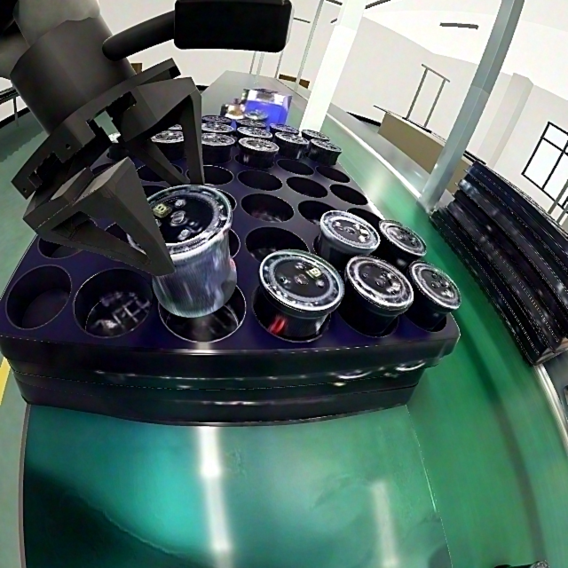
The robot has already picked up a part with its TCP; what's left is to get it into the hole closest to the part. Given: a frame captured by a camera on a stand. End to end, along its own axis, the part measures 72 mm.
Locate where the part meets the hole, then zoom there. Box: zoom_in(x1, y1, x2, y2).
zoom_in(80, 170, 290, 380)
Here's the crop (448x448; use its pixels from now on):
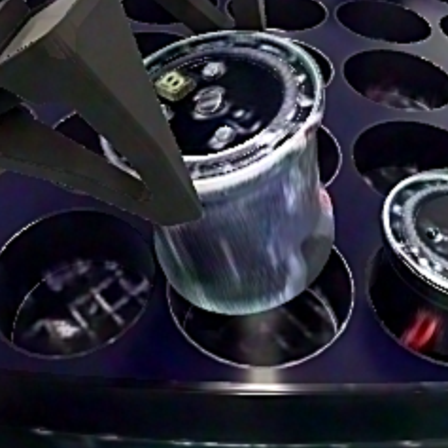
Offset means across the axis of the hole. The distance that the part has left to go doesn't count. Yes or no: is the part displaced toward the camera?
No
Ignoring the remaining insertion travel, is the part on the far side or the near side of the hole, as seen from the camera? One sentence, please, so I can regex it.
It is on the far side.
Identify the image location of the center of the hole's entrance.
(259, 284)
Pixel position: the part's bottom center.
(246, 237)
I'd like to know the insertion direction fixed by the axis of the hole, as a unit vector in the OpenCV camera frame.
[-0.23, 0.68, 0.69]
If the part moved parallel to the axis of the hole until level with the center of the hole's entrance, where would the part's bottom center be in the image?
(246, 254)
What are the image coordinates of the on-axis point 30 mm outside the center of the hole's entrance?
(261, 231)
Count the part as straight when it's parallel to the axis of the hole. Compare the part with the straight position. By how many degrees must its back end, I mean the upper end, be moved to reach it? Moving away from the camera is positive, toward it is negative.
+7°
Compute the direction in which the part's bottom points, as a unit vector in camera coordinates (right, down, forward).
[-0.08, 0.59, 0.81]
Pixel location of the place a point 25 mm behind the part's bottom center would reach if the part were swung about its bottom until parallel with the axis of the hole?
(247, 190)
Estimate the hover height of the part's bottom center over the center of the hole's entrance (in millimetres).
10
